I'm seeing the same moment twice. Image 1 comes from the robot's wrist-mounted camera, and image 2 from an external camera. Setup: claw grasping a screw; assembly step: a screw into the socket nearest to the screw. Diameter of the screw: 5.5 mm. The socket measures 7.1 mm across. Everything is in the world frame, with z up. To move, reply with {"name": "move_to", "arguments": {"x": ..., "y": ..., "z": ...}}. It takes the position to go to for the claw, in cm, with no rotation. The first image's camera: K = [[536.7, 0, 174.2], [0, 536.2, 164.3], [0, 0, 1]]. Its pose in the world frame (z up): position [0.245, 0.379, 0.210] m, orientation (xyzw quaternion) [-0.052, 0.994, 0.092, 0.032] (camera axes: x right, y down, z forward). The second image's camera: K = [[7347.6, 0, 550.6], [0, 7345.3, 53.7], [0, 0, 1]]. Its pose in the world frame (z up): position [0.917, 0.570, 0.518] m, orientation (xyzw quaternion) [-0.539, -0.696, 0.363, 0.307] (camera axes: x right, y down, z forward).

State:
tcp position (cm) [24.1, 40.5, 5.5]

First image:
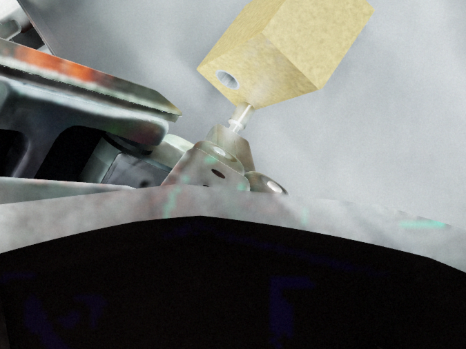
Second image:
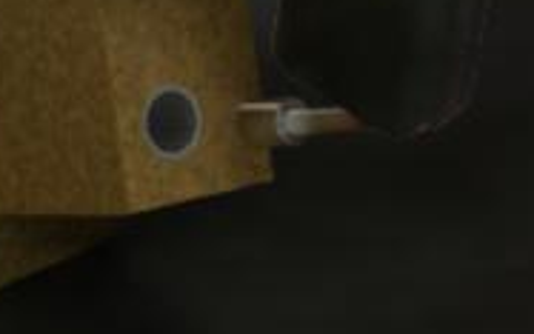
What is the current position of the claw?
[24.1, 40.5, 5.5]
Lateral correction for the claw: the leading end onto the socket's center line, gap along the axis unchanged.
{"name": "move_to", "arguments": {"x": 24.9, "y": 39.8, "z": 5.9}}
